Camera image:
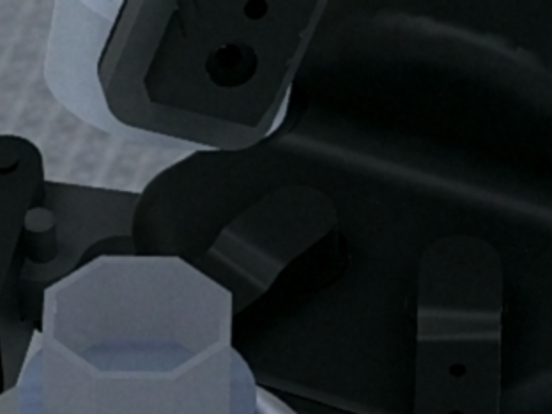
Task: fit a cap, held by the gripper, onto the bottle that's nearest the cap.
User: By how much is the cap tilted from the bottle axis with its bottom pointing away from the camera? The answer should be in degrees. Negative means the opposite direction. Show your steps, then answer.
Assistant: If it were straight, the cap would be seen about 52° from end-on
It's seen about 62° from end-on
Its tail end leans 62 - 52 = 10° away from the camera, so its bottom points towards the camera
So: -10
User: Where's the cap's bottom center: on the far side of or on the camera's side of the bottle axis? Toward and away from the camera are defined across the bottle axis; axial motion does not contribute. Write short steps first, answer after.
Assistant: Bottom at (165, 87), bottle at (137, 315)
Gap along the axis ≈ 26.3 mm
Pushed straight on, it lands at (164, 246)
Its miss has a component of 69.0 px away from the camera
Scale that way ≈ 4.94 px/mm
Offset = 69.0 / 4.94 = 14.0 mm
So: Far side
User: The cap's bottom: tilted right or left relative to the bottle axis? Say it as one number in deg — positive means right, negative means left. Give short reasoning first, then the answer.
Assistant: Bottom at (165, 87)
10 mm back along its center line: (177, 19)
If it were straight, that would be at (165, 24)
The difference has a component of 12.2 px right
At about 7.92 px/mm, that's 12.2 / 7.92 = 1.5 mm
Its tail end leans asin(1.5 / 10) = 9° that way, so its bottom points left
So: -9
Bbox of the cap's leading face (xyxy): [43, 27, 286, 150]
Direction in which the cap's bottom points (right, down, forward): [-0.17, 0.82, 0.54]
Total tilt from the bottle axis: 13°
